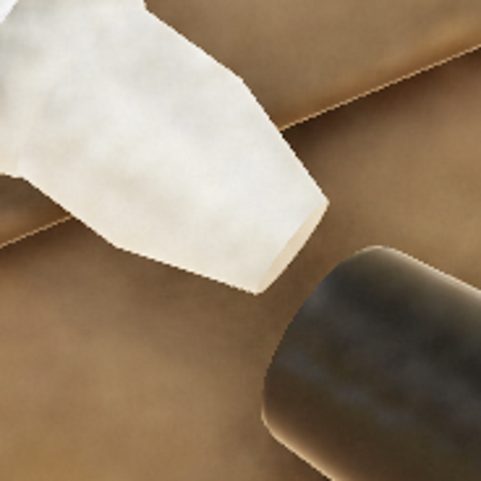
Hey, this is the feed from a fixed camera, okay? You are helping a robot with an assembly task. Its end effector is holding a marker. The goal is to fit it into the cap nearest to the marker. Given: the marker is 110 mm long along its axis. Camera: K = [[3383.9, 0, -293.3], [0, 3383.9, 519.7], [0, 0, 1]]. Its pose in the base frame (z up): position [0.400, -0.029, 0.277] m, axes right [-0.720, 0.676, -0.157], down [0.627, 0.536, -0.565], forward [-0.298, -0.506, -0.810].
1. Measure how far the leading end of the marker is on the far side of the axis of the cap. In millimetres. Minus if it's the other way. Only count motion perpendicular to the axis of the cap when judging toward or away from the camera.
-2.9
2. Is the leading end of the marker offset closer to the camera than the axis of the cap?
yes
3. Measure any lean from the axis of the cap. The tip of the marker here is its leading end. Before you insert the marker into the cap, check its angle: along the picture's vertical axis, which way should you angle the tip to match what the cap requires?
Up
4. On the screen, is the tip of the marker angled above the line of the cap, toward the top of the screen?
No
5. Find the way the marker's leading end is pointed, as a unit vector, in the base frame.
[-0.11, 0.95, -0.29]
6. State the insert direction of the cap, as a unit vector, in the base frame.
[-0.04, 1.00, 0.00]
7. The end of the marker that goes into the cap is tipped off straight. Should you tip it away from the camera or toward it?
toward
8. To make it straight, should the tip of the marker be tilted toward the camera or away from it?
The tip should be tilted 17° toward the camera.
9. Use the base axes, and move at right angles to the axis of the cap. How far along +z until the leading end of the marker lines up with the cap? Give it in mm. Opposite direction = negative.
-4.6
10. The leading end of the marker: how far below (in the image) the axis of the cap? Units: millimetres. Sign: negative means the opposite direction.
-4.2
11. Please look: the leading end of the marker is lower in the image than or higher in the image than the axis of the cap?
higher
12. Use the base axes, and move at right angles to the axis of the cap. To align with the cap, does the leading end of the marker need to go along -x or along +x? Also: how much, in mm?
+x, 2.1 mm
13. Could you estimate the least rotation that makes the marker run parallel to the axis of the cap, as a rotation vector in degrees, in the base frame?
[17, 1, -4]
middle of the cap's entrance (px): x=331, y=342
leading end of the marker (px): x=292, y=247
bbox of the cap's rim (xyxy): [264, 250, 397, 432]
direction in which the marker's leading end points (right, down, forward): [0.77, 0.61, -0.21]
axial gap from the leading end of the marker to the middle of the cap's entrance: 5.1 mm
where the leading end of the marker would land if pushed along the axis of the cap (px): x=350, y=282
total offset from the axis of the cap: 5.1 mm
